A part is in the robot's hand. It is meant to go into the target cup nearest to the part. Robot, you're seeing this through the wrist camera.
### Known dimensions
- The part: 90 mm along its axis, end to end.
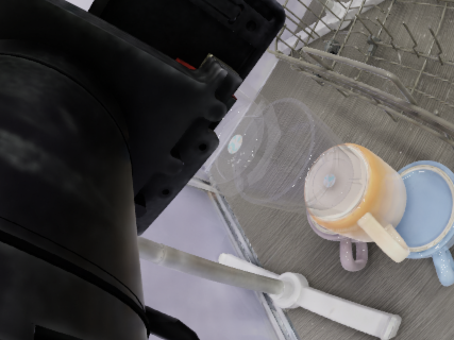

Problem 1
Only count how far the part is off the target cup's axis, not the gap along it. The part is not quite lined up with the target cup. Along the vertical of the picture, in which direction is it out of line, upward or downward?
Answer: Downward
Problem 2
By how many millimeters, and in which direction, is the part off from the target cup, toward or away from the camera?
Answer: 13 mm toward the camera
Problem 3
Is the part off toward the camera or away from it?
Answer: toward
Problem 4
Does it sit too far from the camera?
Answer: No.
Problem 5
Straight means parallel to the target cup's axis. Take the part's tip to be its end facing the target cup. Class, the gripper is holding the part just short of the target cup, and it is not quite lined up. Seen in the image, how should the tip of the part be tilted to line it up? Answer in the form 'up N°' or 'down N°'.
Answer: up 3°
